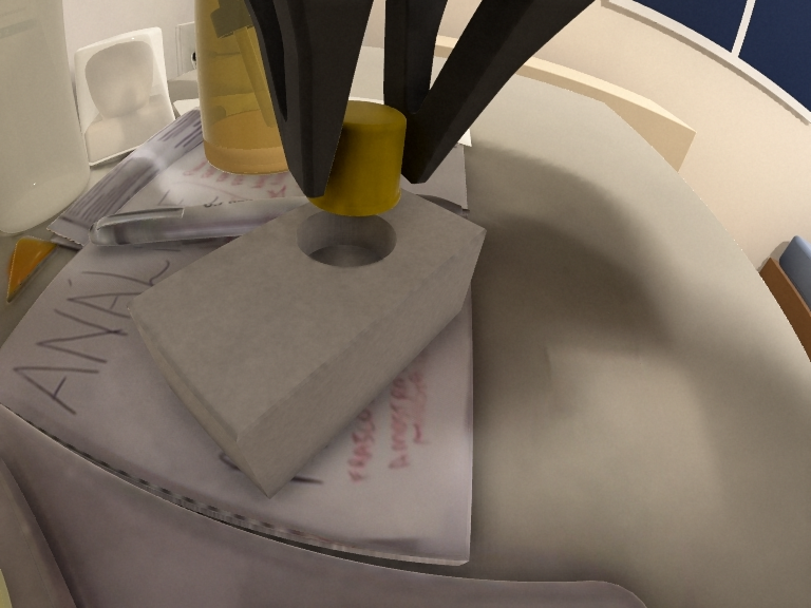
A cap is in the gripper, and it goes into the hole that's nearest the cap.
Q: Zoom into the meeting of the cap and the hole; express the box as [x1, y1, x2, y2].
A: [240, 100, 470, 330]
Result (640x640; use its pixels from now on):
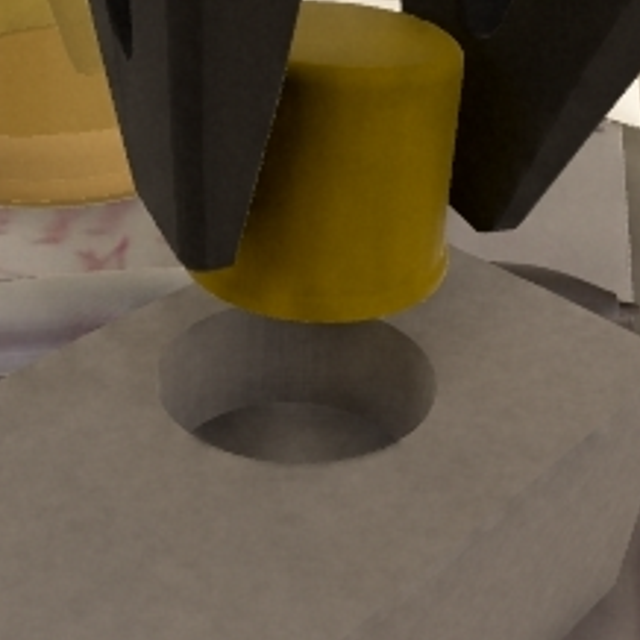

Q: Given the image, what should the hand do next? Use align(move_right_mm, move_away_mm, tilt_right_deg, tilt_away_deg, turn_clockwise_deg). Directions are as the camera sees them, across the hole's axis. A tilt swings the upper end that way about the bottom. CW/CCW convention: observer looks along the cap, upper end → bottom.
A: align(-0.8, -5.6, -1, 0, 0)

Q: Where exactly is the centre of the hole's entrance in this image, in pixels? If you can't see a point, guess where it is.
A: [296, 373]

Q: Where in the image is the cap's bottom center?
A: [313, 252]

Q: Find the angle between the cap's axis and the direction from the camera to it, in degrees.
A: 61 degrees

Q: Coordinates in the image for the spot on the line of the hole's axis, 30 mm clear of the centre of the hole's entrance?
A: [321, 16]

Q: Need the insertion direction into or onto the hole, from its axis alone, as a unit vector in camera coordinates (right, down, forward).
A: [-0.14, 0.70, 0.70]

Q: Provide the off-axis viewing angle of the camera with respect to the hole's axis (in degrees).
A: 55 degrees

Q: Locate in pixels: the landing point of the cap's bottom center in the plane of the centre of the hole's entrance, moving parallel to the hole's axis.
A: [308, 336]

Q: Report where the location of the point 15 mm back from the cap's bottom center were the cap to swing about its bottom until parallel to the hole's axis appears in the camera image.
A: [327, 80]

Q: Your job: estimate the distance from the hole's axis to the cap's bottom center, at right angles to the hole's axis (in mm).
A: 5.7 mm

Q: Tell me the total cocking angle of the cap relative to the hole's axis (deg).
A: 1 degree
